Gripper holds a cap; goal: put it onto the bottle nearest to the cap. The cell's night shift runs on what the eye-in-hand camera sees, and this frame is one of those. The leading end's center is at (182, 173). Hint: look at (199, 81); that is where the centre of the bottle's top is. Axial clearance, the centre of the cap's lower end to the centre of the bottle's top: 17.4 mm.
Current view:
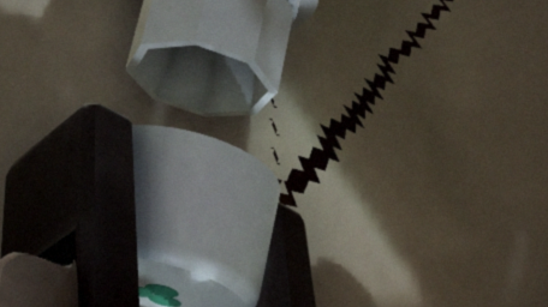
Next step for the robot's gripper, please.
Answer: Move the cap 2.5 mm farther from the camera. Then push it straight on.
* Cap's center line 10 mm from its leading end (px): (167, 234)
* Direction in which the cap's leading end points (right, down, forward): [0.21, -0.90, 0.38]
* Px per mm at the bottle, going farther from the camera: 3.0
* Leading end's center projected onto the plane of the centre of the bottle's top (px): (205, 74)
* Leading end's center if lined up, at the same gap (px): (176, 179)
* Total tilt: 1°
